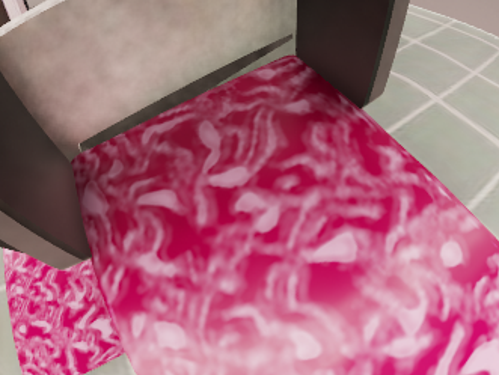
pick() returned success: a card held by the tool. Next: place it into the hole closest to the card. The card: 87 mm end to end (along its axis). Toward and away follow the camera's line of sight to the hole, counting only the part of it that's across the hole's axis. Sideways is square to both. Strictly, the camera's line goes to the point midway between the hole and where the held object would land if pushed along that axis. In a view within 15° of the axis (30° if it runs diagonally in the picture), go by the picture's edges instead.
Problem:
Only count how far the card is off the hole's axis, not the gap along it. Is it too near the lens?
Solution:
Yes
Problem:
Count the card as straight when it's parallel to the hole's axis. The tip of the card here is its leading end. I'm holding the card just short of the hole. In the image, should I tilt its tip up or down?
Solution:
Down
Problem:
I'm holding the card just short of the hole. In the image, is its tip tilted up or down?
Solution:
Up
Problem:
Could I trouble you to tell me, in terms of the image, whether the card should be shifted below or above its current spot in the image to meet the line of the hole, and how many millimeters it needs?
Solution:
Above, 4.3 mm
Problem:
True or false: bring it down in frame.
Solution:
False
